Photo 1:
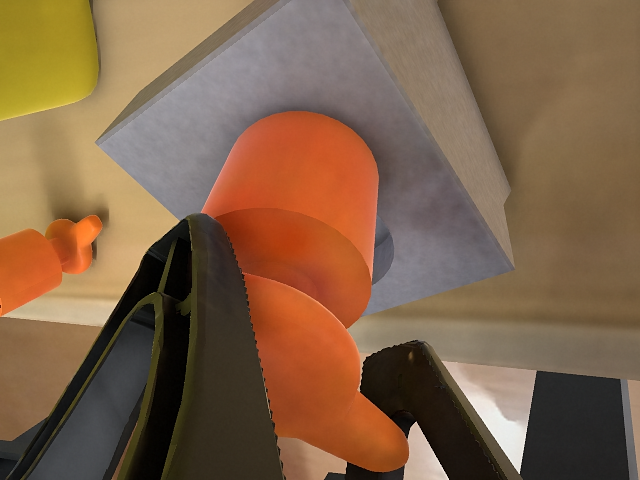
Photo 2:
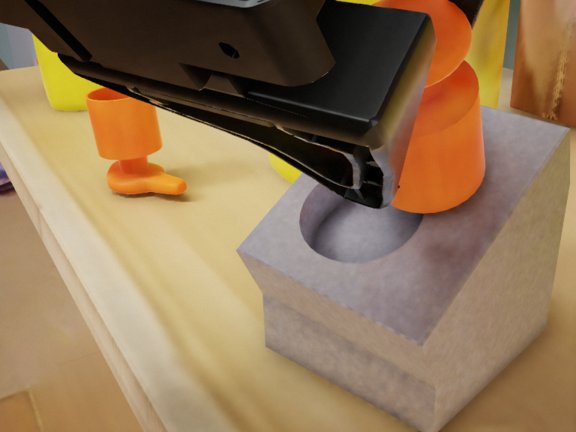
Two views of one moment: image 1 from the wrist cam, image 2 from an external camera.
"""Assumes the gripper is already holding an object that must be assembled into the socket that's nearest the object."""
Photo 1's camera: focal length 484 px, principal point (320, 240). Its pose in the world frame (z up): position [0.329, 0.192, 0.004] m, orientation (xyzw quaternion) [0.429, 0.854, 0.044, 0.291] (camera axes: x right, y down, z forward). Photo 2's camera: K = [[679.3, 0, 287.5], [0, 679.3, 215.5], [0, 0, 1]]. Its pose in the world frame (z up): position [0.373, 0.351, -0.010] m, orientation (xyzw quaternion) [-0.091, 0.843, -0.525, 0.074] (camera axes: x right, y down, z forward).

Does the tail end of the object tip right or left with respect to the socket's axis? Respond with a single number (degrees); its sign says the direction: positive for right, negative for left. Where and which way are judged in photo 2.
4
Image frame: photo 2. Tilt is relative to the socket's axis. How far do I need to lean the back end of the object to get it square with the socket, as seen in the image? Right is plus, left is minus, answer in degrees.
-4°
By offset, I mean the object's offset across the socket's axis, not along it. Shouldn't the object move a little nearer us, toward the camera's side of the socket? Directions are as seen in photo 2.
Yes
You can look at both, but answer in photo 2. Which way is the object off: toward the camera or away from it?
Away from the camera, 6.8 mm.
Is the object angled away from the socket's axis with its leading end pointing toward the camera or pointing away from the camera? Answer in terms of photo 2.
away
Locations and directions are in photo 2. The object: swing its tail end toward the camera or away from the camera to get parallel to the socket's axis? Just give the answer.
away
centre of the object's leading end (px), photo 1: (302, 181)
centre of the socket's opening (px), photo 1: (319, 248)
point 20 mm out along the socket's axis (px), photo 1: (306, 311)
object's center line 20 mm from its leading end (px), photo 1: (290, 241)
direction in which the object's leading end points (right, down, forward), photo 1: [0.08, -0.64, 0.76]
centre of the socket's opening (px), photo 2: (360, 210)
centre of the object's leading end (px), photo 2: (426, 167)
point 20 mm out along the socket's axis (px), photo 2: (344, 165)
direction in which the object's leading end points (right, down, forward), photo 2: [0.22, 0.59, 0.78]
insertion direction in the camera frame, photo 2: [0.30, 0.61, 0.73]
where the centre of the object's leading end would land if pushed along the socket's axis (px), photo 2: (427, 173)
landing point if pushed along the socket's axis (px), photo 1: (304, 175)
